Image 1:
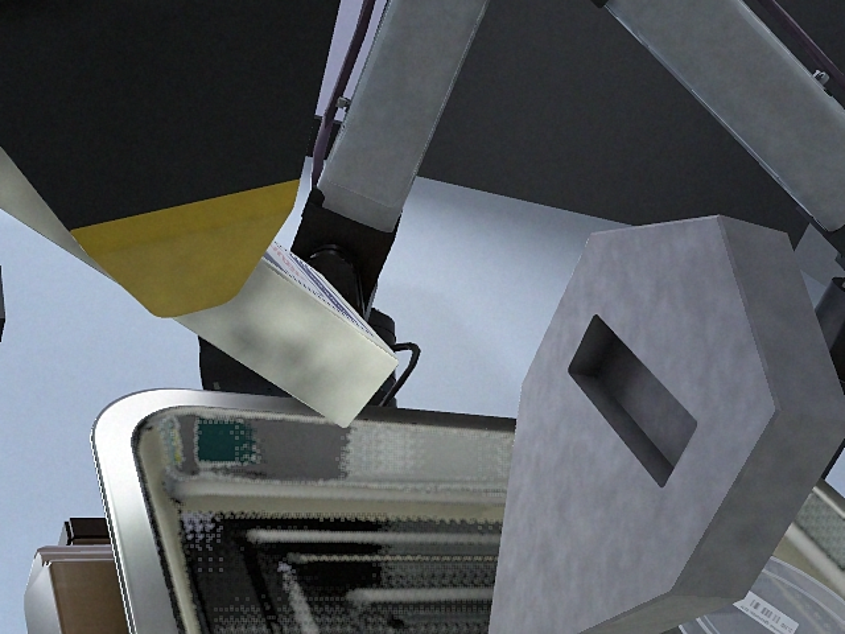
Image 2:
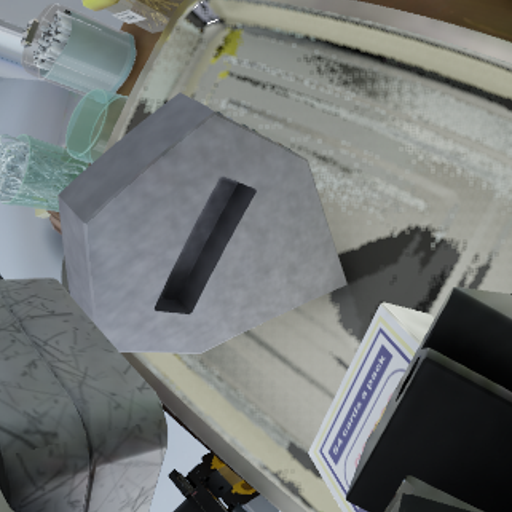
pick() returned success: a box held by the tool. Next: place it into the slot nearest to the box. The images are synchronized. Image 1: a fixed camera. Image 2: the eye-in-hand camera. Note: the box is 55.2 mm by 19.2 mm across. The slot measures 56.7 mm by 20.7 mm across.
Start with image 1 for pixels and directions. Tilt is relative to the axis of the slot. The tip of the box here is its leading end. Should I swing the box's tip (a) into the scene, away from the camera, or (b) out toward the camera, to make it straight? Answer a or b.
b

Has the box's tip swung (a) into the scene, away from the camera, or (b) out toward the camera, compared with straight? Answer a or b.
a

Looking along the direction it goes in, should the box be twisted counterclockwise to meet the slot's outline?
No.

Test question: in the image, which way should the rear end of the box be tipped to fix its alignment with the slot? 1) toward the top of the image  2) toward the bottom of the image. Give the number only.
2

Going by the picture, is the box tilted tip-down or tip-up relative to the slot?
tip-down

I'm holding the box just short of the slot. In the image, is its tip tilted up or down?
Down
